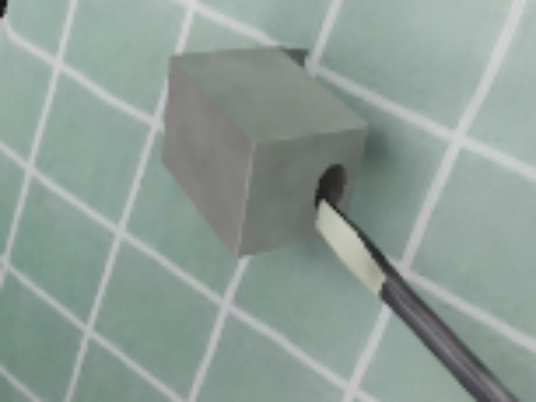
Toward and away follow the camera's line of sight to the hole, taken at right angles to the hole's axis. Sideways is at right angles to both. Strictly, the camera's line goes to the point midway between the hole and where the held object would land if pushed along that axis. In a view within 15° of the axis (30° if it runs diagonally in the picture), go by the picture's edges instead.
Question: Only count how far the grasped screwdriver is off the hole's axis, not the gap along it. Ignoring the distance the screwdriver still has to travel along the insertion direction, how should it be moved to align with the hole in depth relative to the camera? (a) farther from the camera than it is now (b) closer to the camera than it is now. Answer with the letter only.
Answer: a

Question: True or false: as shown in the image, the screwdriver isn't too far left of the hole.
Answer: False

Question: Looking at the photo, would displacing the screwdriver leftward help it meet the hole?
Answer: No
